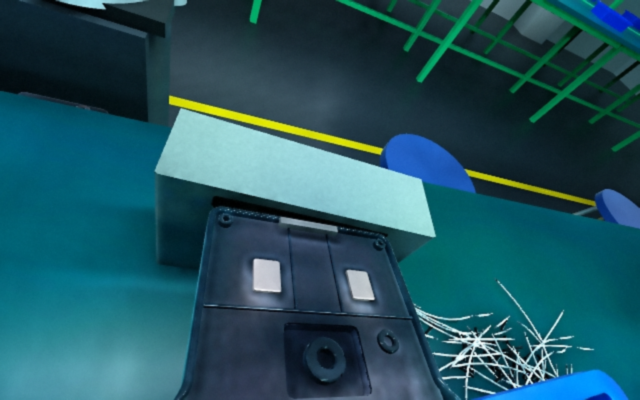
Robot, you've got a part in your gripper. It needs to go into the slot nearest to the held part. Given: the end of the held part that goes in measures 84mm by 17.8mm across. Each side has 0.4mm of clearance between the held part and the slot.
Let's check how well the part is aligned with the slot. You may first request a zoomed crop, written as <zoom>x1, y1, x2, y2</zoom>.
<zoom>130, 50, 480, 400</zoom>
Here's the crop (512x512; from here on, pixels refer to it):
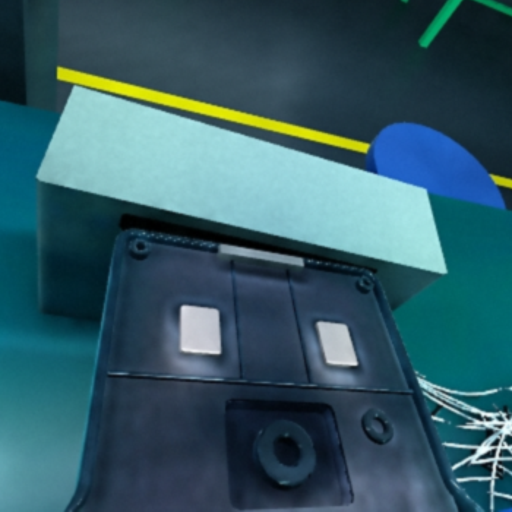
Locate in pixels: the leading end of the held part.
(252,266)
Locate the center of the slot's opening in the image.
(252,257)
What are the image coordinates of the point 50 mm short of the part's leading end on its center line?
(273,425)
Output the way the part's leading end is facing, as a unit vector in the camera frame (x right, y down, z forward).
[-0.14, -0.68, 0.72]
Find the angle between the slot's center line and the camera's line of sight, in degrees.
58°
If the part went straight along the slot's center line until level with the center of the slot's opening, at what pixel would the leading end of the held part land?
(252,254)
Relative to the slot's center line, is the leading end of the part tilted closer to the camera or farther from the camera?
farther
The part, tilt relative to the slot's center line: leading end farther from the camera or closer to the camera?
farther
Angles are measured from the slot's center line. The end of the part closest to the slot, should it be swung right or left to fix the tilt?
It should be swung right.
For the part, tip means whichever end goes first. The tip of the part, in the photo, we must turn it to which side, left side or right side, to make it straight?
right
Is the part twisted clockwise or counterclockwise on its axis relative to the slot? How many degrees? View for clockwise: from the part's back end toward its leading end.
clockwise, 1°
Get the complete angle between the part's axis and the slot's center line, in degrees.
13°
